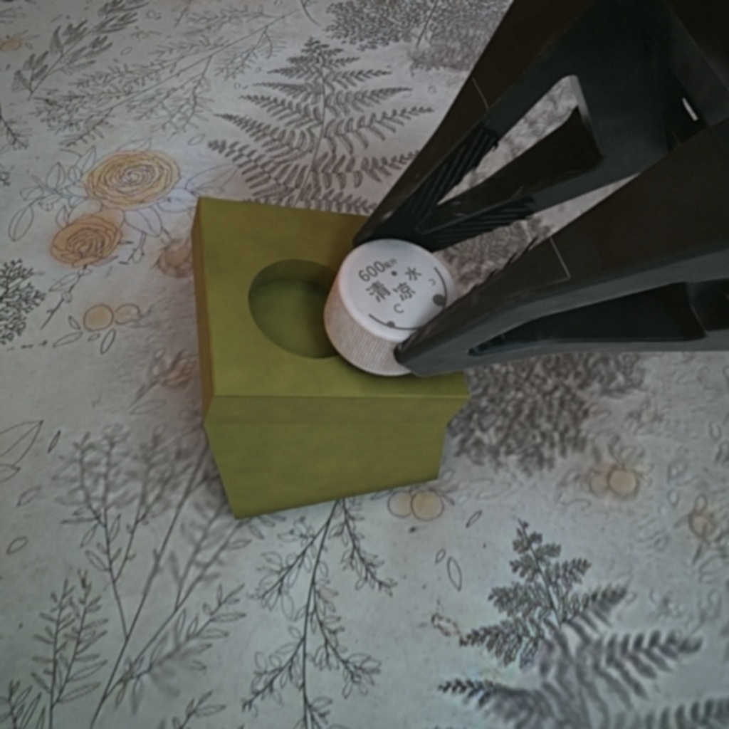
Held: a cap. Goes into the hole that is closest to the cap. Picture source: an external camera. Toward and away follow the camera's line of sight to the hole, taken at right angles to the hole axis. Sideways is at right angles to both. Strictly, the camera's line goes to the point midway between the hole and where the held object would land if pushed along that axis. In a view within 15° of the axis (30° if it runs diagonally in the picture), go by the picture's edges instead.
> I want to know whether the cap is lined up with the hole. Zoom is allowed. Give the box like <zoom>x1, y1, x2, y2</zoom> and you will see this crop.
<zoom>190, 180, 560, 550</zoom>
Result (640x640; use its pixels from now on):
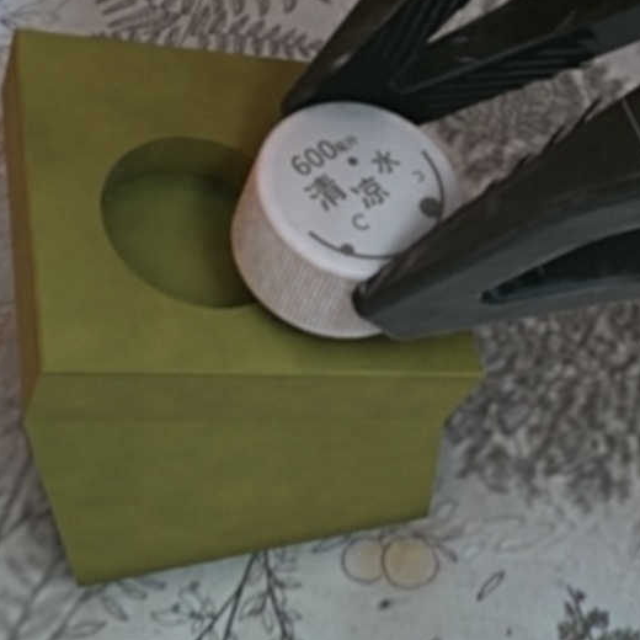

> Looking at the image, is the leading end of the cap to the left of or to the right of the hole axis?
Right

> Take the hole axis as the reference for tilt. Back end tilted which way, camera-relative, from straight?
Toward the camera.

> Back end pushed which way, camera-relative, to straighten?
Away from the camera.

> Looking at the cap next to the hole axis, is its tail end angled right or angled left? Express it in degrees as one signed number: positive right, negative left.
-4

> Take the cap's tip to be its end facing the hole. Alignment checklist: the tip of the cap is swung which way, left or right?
right

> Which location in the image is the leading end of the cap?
x=333, y=246

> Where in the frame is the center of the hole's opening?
x=204, y=219

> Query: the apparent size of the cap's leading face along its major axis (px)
207

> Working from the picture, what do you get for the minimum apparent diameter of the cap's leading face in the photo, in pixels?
169

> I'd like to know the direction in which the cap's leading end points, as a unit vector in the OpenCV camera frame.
[-0.23, 0.47, 0.85]

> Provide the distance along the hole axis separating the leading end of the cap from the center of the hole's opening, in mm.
6.0

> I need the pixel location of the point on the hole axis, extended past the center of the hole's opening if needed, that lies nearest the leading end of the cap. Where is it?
x=215, y=194

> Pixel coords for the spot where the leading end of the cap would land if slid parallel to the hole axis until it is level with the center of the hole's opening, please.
x=318, y=269
